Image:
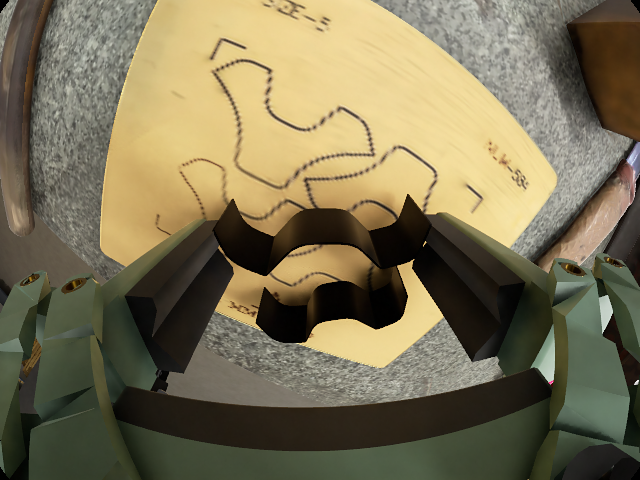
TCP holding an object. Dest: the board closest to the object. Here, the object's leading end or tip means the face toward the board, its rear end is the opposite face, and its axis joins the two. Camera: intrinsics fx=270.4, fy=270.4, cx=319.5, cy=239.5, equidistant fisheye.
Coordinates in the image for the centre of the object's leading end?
(321, 216)

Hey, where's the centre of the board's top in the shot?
(315, 209)

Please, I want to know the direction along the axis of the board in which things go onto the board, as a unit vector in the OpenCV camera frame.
[0.00, -0.52, 0.86]

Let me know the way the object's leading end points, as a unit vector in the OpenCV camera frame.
[-0.02, -0.53, 0.85]

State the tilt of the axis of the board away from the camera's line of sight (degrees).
25°

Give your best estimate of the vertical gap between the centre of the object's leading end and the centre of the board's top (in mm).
8.1 mm

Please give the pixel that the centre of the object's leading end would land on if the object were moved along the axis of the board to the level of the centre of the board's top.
(321, 207)

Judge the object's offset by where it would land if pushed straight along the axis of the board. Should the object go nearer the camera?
No

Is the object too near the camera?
Yes

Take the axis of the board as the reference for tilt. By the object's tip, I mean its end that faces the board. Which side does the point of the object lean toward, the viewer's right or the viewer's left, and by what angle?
The viewer's left, 2°

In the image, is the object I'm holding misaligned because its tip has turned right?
No
